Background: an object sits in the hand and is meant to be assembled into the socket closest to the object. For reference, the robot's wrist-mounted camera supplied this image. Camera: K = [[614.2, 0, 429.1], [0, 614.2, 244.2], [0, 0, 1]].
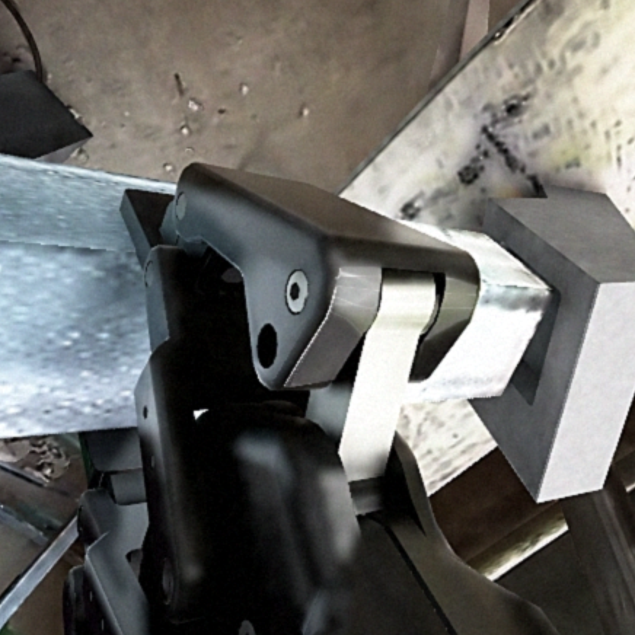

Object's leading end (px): (489, 311)
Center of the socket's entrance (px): (515, 320)
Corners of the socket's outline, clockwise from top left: (500, 239), (562, 293), (531, 408), (478, 342)
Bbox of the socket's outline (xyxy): [478, 239, 562, 408]
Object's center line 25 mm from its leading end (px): (447, 310)
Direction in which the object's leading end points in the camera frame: [0.75, 0.10, 0.65]
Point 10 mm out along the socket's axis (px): (495, 322)
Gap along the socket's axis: 13 mm
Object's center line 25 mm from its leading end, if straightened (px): (437, 315)
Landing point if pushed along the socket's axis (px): (516, 310)

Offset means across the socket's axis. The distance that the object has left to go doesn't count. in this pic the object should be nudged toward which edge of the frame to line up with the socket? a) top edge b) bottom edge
b

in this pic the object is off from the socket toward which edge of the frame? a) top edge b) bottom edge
a

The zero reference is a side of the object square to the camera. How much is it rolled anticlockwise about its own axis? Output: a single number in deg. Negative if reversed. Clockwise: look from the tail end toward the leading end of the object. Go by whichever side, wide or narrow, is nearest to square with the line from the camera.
-32

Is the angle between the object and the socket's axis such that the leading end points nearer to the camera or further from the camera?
Further

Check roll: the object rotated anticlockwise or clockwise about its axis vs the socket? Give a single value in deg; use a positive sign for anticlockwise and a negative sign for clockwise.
-4

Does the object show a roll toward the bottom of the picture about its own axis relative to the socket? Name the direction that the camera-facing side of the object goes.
Yes

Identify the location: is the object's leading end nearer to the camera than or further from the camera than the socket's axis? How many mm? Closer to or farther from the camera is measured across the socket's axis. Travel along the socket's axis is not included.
1 mm nearer

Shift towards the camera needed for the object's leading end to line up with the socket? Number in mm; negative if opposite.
-1
